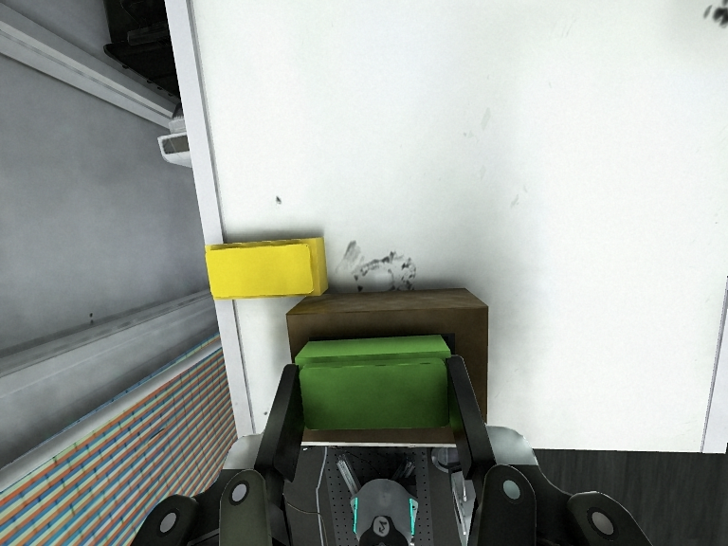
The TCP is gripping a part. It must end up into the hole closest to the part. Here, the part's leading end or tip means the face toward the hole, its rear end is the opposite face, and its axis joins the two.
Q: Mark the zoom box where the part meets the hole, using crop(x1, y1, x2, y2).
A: crop(260, 260, 500, 500)
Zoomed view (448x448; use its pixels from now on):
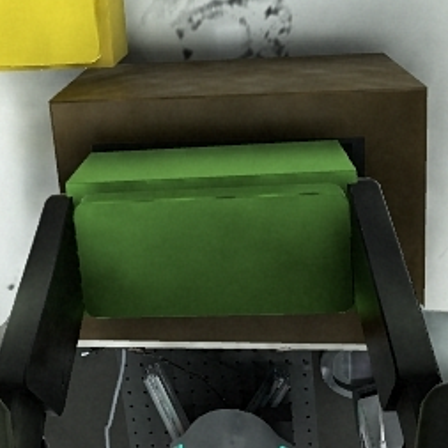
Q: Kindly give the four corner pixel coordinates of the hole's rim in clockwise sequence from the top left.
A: (103, 149), (352, 142), (353, 258), (115, 259)
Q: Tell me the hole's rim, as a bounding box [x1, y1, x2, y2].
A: [103, 142, 353, 259]
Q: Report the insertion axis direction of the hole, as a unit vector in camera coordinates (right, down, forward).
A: [0.09, -0.17, 0.98]
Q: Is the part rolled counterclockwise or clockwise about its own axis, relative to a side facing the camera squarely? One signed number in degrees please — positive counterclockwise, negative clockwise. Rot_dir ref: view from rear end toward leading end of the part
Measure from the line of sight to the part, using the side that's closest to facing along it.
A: 9
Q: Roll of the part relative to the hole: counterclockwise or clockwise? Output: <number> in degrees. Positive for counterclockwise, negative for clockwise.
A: 1
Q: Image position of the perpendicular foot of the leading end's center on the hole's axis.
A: (227, 208)
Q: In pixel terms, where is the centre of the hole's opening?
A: (228, 203)
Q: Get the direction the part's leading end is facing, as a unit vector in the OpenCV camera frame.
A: [0.08, -0.09, 0.99]
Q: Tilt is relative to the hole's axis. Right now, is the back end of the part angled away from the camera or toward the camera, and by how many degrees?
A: Toward the camera, 5 degrees
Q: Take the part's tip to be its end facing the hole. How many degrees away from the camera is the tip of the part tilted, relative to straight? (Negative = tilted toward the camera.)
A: 5°
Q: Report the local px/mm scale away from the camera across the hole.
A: 3.4
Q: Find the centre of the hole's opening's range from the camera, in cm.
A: 13.7 cm
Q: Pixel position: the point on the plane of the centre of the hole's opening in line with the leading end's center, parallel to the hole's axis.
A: (216, 200)
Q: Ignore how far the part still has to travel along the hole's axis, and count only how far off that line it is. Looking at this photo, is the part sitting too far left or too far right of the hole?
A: It's sitting too far left.
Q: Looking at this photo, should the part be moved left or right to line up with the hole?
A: It should be moved right.
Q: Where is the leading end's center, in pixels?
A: (216, 205)
